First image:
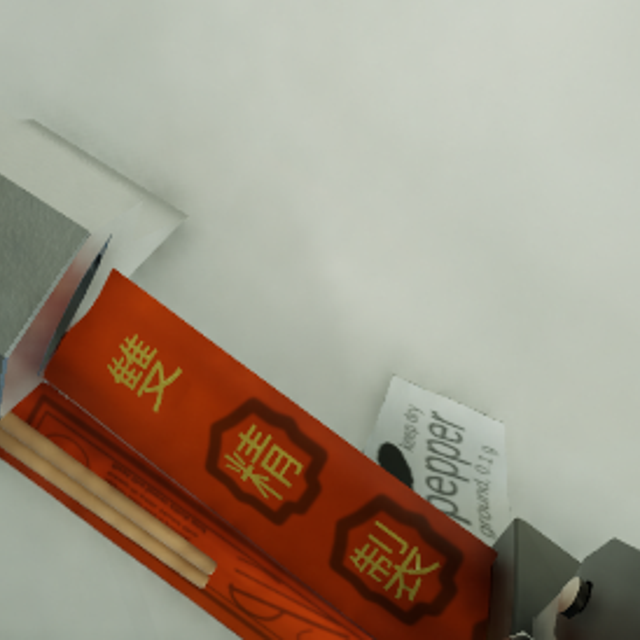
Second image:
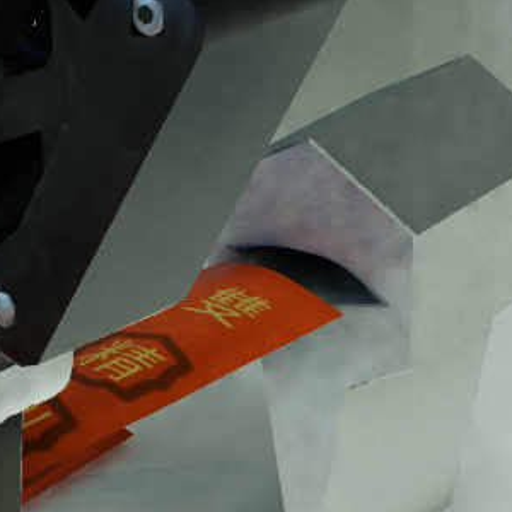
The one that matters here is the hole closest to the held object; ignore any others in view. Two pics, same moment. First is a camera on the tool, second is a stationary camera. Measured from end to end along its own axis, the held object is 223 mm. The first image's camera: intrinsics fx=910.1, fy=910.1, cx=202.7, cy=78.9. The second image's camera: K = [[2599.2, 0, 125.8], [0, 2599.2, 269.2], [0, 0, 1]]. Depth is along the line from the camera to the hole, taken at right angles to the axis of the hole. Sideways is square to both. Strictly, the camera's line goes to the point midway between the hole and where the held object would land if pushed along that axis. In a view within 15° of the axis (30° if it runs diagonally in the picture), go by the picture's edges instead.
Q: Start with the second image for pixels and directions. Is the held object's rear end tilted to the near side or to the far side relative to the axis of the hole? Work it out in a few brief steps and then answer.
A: If it were straight, the held object would be seen about 42° from end-on
It's seen about 44° from end-on
Its rear end leans 44 - 42 = 2° to the far side, so its leading end points to the near side
Final answer: far side
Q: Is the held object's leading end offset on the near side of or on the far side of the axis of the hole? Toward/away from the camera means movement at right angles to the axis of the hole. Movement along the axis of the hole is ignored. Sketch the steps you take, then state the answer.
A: The second image: leading end at x=281, y=286, hole at x=306, y=273
The first image: leading end at x=74, y=321, hole at x=73, y=306
Let g be the gap along the axis, d the offset away from the second image's camera, and s the offset downward in the second image
s ≈ -0.3 mm
In the second image it looks 4.6 mm out along the axis: 0.66 g + 0.75 d = 4.6
In the first image it looks 1.7 mm out along the axis: 0.98 g + 0.2 d + 0.07 s = 1.7
Solving: g = 0.6 mm, d = 5.6 mm
Final answer: far side
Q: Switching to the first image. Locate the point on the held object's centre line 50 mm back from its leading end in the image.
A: x=296, y=492
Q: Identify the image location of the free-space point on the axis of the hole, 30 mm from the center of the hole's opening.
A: x=211, y=399
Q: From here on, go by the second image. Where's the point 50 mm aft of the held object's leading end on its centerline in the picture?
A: x=76, y=386
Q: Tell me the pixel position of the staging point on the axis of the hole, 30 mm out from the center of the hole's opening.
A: x=196, y=338
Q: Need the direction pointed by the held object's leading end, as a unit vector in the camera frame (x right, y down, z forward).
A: [0.66, -0.30, 0.69]
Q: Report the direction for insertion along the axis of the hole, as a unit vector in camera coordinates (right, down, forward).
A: [0.62, -0.34, 0.71]
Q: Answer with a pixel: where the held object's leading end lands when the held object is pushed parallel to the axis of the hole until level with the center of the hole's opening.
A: x=284, y=285
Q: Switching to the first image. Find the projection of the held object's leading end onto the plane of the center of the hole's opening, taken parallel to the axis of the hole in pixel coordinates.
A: x=71, y=319
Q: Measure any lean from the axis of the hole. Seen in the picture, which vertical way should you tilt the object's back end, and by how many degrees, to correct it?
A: Up, 3°
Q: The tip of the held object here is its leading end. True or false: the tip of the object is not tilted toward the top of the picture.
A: False
